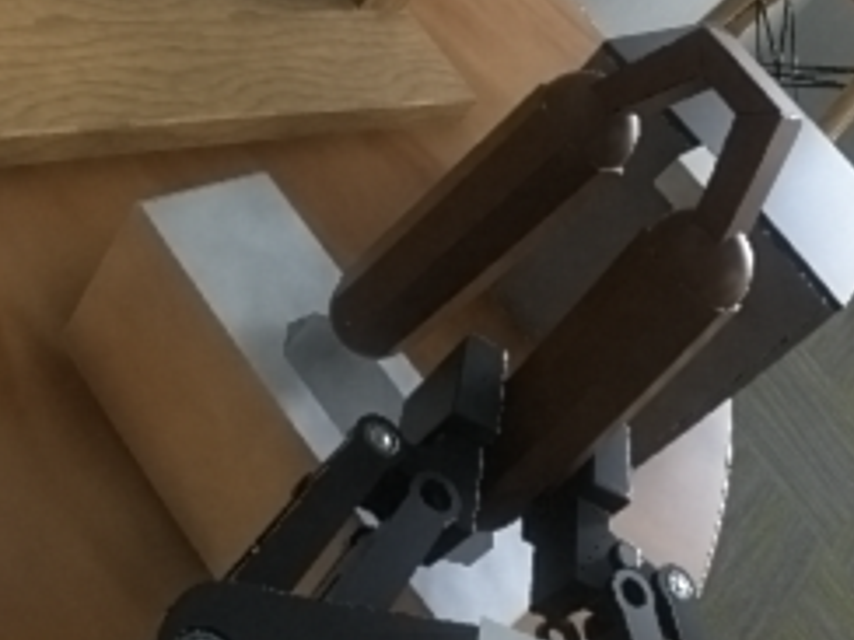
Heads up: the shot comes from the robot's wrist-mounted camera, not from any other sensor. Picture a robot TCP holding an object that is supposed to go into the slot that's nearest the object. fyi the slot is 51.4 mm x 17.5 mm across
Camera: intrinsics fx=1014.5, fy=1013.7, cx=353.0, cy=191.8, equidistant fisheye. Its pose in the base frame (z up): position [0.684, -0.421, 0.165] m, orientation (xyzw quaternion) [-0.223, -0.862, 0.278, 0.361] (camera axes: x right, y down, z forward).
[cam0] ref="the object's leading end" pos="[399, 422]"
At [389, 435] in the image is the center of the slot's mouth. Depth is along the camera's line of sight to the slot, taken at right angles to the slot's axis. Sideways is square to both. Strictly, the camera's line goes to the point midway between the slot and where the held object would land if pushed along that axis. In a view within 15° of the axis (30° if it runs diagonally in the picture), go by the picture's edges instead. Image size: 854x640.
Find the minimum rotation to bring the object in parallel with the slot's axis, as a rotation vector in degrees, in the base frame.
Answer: [-1, 6, 0]
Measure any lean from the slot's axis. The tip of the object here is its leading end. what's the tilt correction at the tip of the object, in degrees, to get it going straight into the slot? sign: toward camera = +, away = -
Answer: -6°
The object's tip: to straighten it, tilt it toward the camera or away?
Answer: Away, by 6°.
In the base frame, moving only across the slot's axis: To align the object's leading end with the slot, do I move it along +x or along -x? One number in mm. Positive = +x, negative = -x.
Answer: 0
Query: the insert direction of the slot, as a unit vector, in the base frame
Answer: [0.00, 0.00, -1.00]
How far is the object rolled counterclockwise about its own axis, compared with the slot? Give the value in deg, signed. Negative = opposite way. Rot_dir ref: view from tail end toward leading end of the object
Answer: -9
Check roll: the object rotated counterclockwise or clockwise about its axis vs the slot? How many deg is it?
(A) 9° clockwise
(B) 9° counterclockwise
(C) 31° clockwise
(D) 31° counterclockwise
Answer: A
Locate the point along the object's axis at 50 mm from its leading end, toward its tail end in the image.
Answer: [603, 226]
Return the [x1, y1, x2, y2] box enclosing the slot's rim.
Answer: [285, 311, 493, 566]
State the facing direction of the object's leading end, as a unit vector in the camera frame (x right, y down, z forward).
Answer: [-0.55, 0.67, 0.50]
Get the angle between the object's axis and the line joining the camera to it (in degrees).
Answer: 52°
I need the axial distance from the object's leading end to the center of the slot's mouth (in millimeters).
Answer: 4 mm
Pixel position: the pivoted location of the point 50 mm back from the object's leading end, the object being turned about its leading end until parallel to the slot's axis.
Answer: [592, 237]
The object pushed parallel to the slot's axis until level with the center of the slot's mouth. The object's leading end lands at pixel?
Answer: [388, 433]
